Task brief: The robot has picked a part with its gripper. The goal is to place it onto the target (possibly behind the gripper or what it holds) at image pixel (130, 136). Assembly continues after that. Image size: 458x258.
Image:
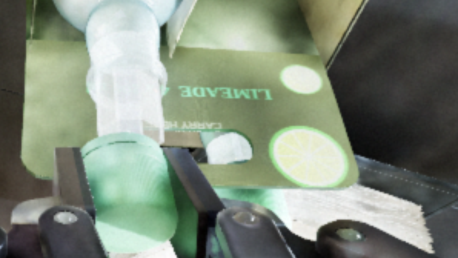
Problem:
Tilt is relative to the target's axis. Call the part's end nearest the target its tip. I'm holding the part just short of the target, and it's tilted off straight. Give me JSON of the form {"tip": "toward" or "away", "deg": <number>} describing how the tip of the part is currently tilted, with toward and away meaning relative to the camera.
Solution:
{"tip": "away", "deg": 6}
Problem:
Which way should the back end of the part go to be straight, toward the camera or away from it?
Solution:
Away from the camera, by 6°.
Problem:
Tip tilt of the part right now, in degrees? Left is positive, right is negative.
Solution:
+4°
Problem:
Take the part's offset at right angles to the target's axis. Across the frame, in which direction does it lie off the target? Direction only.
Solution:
left
